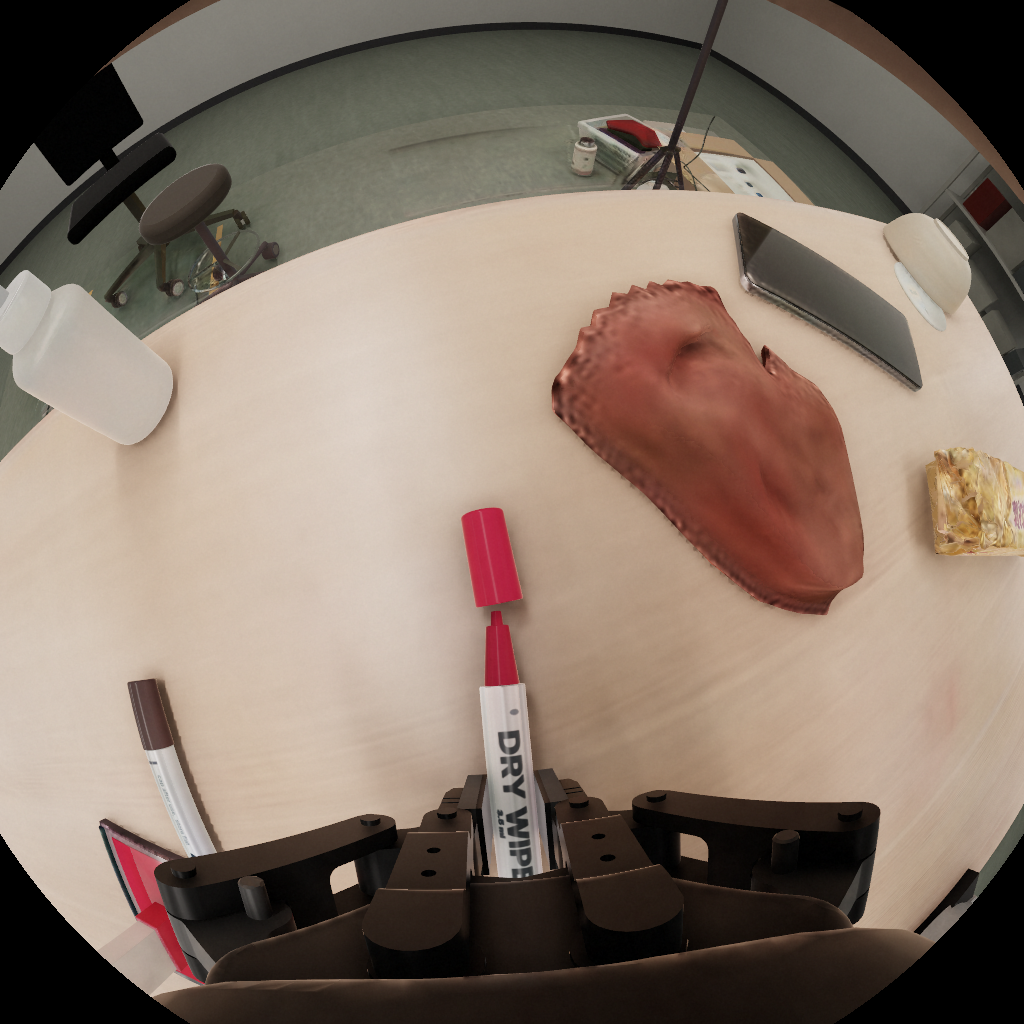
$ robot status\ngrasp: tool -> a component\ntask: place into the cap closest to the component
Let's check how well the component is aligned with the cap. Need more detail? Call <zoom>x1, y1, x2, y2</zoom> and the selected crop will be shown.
<zoom>410, 570, 550, 710</zoom>
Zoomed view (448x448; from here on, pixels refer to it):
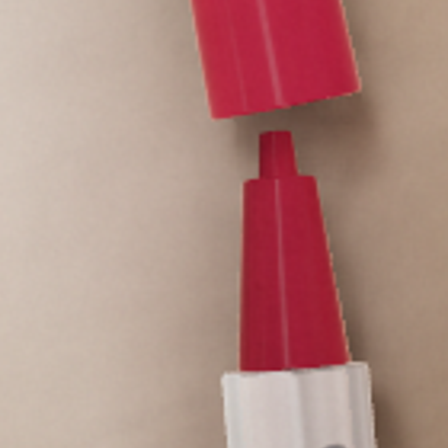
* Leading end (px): (275, 132)
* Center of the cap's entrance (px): (286, 106)
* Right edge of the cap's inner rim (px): (351, 92)
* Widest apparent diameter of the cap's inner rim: 132 px
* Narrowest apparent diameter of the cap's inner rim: 2 px
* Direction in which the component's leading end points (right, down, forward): [-0.09, -0.93, 0.37]
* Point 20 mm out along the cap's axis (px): (323, 285)
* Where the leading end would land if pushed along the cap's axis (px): (270, 109)
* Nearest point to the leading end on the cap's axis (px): (291, 129)
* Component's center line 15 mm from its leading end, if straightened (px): (302, 266)
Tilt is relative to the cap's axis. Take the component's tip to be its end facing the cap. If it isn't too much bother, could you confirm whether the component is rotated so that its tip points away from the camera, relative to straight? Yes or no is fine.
Yes
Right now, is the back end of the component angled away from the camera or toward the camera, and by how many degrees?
Toward the camera, 10 degrees
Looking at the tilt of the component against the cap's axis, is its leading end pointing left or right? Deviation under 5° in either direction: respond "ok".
Right
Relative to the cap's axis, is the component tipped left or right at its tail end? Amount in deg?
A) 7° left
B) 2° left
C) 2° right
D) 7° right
A
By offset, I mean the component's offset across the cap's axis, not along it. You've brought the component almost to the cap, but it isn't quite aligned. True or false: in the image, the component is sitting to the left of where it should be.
True
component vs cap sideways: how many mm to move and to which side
2 mm, right
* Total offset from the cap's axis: 2 mm
